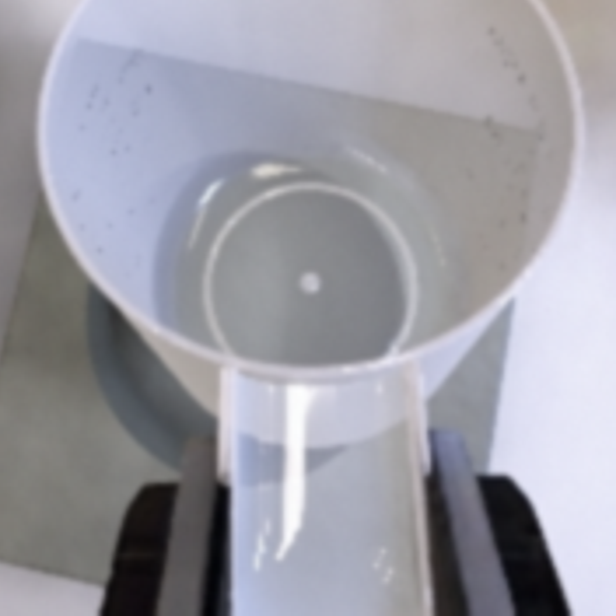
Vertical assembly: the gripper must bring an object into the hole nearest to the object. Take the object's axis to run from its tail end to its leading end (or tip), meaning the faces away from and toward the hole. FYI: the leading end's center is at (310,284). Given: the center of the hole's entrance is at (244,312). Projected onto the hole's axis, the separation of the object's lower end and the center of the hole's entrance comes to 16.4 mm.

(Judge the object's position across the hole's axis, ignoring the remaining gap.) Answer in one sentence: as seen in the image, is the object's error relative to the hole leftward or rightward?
Its error is rightward.
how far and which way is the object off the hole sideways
15 mm right
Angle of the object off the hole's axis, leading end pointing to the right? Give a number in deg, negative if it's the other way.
0
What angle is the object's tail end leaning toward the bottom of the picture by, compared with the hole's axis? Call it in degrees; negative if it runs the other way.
-26
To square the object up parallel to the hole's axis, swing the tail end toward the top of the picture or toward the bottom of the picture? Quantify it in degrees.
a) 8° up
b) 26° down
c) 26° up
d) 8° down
b
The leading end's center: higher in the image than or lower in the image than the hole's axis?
Higher
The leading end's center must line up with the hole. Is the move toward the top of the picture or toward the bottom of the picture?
Down
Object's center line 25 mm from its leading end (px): (309,241)
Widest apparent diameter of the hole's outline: 335 px
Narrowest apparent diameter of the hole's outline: 317 px
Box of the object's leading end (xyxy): [168, 154, 453, 437]
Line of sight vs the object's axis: 19°
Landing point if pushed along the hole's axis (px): (310,274)
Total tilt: 26°
